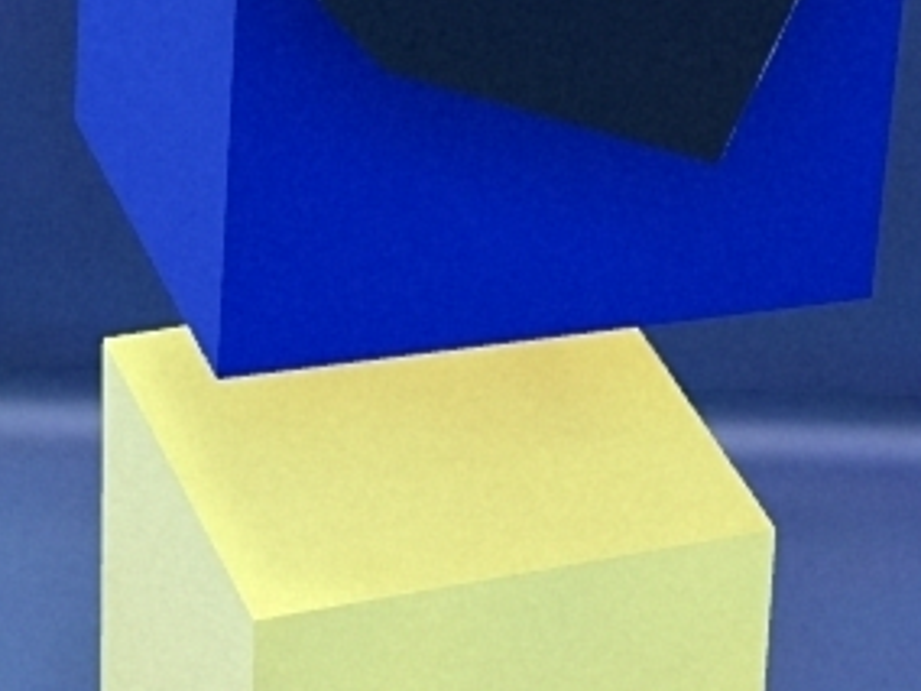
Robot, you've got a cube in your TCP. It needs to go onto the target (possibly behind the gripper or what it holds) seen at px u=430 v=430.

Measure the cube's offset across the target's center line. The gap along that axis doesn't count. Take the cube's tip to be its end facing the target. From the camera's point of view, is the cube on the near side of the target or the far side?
The far side.
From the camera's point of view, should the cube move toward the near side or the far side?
Toward the near side.
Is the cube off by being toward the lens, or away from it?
Away from the lens, 5.7 mm.
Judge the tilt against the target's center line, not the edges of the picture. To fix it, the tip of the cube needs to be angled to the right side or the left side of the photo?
It needs to be angled to the right side.
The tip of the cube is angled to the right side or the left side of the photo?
It is angled to the left side.
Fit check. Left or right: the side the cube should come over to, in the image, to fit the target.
Left
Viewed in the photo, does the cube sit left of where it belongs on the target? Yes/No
No
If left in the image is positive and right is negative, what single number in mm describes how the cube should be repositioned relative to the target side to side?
+1.4 mm
